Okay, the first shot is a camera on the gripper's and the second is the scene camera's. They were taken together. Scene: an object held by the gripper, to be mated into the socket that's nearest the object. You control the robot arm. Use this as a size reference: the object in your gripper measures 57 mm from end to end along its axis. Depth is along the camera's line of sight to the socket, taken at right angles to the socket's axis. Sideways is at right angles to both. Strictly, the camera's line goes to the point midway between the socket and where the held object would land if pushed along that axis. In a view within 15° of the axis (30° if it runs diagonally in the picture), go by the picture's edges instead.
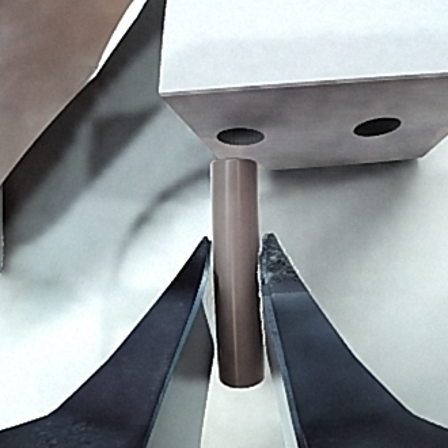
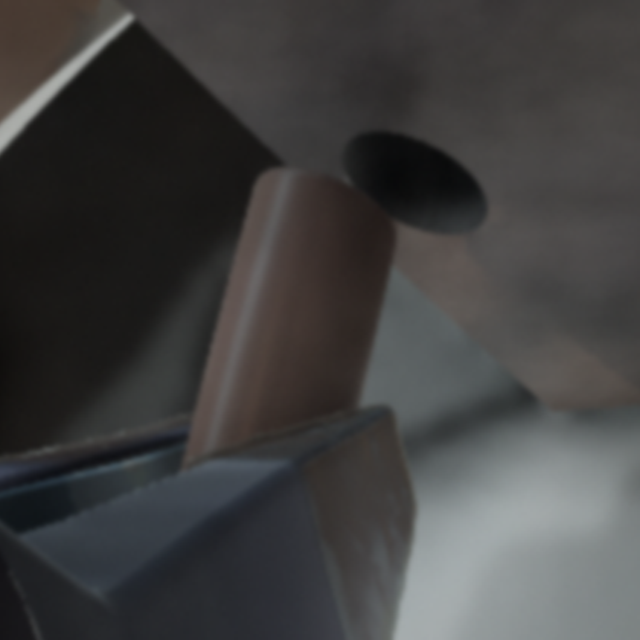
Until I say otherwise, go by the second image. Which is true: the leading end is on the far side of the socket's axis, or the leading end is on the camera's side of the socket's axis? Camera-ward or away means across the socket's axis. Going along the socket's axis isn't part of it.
camera's side
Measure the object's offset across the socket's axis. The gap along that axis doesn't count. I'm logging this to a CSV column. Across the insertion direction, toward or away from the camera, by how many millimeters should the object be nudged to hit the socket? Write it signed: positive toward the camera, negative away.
-7.8
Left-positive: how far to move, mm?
-7.5 mm
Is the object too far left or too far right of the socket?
left
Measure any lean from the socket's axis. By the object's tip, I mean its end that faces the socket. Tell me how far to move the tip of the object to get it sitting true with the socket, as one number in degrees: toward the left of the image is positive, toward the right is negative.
-2°
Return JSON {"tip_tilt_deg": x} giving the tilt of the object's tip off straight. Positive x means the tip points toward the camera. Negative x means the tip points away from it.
{"tip_tilt_deg": 4}
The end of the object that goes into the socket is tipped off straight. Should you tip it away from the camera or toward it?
away
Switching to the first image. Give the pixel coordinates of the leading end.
[234, 162]
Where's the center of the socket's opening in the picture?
[240, 137]
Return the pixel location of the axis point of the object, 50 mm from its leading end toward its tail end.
[241, 352]
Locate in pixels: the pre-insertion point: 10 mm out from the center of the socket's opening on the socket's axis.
[241, 171]
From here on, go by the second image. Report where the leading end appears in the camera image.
[328, 208]
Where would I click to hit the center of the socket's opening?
[415, 185]
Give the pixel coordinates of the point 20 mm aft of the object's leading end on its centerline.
[280, 412]
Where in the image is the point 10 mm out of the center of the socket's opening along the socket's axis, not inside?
[392, 271]
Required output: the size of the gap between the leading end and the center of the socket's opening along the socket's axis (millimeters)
9.7 mm
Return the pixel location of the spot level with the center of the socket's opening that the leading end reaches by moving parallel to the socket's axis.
[354, 123]
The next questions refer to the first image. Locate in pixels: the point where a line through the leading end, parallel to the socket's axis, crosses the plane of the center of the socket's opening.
[233, 126]
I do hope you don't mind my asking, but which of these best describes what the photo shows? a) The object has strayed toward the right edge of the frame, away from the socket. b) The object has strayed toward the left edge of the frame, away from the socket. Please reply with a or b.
b
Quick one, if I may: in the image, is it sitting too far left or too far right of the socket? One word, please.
left
